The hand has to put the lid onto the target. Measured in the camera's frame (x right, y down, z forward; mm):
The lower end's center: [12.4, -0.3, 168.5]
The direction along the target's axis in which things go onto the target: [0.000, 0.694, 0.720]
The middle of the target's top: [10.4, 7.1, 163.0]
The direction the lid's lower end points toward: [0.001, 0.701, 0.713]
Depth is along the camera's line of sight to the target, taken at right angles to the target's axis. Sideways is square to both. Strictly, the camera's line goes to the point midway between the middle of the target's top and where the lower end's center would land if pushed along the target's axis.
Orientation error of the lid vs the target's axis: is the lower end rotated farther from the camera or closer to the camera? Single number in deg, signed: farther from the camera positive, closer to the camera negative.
-1
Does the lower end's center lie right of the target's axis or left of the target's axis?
right
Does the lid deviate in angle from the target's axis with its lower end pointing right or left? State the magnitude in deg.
0°
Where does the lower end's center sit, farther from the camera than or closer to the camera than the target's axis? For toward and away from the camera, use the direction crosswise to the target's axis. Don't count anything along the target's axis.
farther
